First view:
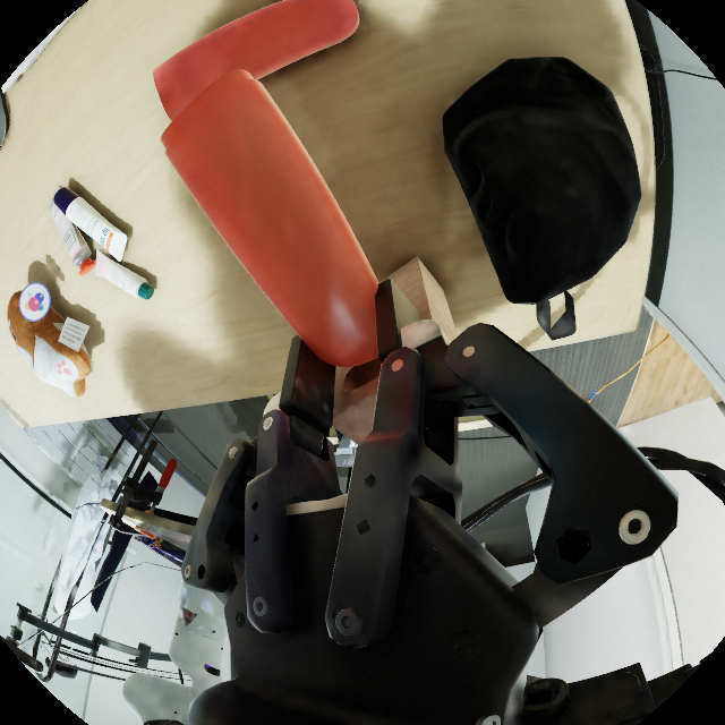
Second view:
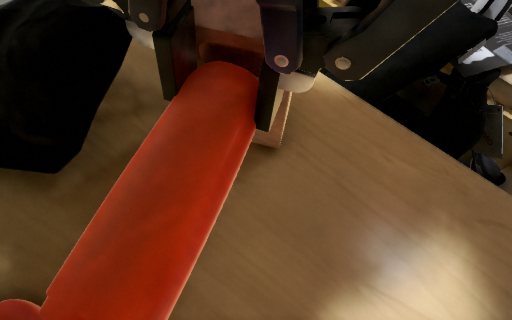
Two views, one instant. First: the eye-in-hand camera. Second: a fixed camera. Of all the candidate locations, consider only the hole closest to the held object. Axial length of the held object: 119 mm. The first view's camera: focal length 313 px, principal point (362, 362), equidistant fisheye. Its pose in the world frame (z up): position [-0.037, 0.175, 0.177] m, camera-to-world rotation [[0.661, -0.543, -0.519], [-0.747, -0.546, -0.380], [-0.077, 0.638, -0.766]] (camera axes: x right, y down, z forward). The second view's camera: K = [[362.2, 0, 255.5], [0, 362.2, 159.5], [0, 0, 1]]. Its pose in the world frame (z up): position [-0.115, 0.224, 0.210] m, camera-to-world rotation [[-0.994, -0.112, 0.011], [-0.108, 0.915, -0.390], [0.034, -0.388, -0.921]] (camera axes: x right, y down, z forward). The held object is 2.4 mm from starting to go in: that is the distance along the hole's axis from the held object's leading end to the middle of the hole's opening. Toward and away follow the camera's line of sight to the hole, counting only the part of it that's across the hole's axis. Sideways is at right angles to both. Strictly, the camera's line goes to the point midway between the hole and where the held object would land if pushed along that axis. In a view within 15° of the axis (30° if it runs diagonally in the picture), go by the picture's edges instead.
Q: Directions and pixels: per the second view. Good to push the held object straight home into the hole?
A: No. Tilt the held object's tail end 10 deg right and 6 deg toward the camera, pivoting on its leading end. Shift the held object 2.3 mm left and 3.0 mm toward the camera. Then slide it straight in.
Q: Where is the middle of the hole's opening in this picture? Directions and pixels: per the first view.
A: (375, 364)
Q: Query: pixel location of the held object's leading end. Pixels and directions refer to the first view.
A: (368, 357)
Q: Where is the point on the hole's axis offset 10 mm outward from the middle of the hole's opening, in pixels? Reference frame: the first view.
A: (359, 348)
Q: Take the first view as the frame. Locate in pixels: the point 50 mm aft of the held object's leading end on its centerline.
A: (301, 253)
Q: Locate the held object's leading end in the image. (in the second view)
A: (239, 70)
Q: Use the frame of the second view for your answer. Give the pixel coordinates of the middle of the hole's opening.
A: (237, 60)
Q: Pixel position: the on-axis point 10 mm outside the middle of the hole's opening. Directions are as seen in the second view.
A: (231, 78)
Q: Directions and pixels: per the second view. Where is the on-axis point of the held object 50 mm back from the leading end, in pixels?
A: (185, 166)
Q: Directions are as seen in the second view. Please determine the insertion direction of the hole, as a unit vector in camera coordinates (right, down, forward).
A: [0.24, -0.89, 0.38]
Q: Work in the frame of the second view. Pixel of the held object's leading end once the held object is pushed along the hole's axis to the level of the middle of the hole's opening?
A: (240, 66)
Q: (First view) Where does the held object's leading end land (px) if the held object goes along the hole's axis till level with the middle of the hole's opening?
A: (372, 360)
